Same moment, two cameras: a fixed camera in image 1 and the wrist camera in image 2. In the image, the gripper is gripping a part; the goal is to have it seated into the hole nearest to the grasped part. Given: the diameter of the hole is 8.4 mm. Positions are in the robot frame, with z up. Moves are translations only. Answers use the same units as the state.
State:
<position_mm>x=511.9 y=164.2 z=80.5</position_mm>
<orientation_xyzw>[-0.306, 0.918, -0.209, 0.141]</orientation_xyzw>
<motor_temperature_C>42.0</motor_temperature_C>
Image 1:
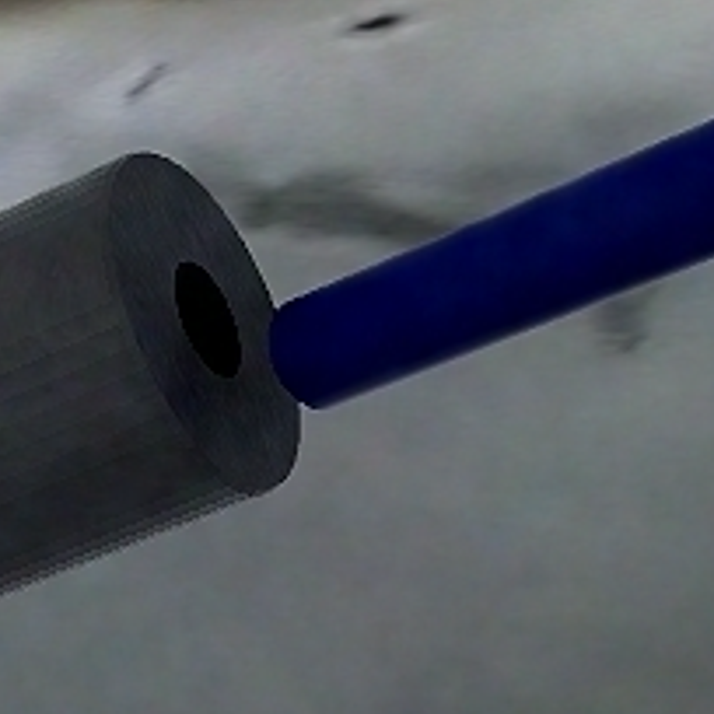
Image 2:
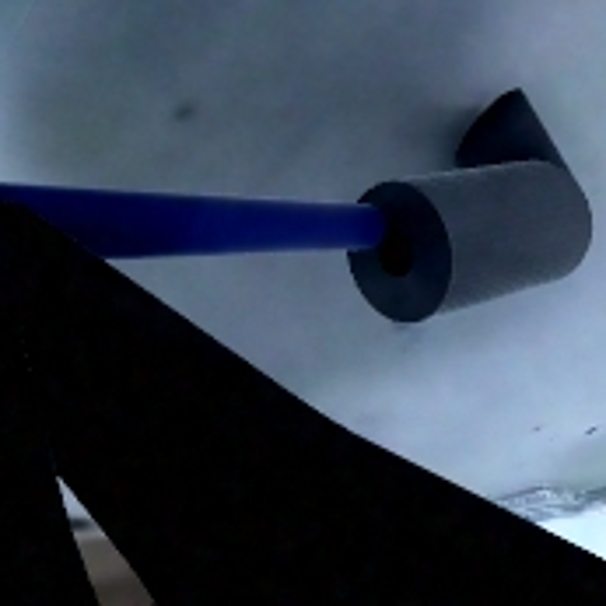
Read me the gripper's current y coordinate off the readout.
164.2
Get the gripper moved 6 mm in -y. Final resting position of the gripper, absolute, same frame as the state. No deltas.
x=511.9 y=158.2 z=80.5
